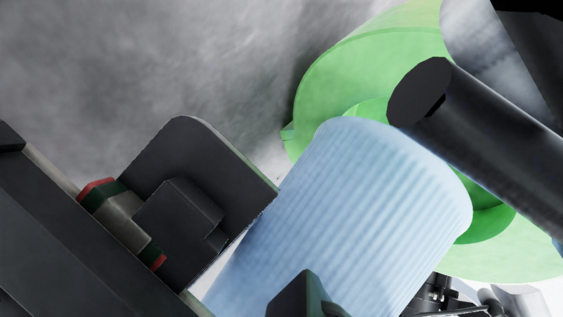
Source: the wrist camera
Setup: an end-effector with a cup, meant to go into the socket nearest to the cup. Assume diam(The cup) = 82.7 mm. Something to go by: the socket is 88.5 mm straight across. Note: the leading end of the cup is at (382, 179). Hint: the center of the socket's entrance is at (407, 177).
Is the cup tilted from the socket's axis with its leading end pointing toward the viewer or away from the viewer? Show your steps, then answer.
If it were straight, the cup would be seen about 51° from end-on
It's seen about 61° from end-on
Its rear end leans 61 - 51 = 10° away from the viewer, so its leading end points toward the viewer
Final answer: toward
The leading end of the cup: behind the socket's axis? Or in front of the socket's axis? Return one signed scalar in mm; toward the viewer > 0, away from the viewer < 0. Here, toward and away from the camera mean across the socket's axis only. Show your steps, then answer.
Leading end at (382, 179), socket at (407, 177)
Gap along the axis ≈ 7.0 mm
Pushed straight in, it lands at (389, 171)
Its miss has a component of 5.1 px away from the viewer
Scale that way ≈ 1.34 px/mm
Offset = 5.1 / 1.34 = 3.8 mm
Final answer: -3.8
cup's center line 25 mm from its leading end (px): (354, 217)
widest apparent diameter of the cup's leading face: 180 px
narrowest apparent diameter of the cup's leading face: 87 px
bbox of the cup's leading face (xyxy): [315, 114, 473, 236]
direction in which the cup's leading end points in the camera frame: [0.64, -0.68, 0.36]
